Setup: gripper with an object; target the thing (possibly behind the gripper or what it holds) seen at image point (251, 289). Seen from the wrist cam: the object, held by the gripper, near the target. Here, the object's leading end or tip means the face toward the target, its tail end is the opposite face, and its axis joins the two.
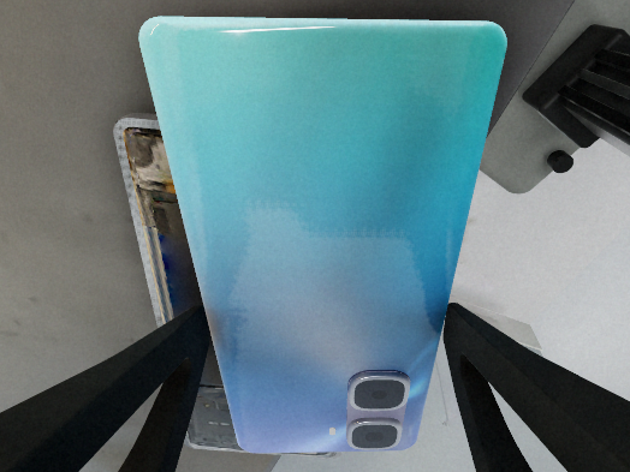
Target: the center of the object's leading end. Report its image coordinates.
(327, 311)
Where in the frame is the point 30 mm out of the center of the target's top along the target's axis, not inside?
(221, 376)
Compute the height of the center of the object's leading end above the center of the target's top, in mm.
7.4 mm
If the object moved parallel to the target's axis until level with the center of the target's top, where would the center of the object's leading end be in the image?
(328, 293)
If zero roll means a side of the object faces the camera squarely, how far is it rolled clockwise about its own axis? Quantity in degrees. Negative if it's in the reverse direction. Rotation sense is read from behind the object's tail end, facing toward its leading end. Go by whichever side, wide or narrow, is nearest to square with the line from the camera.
-1
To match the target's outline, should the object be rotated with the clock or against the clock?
with
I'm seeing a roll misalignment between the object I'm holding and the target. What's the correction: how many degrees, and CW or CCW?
5° CW
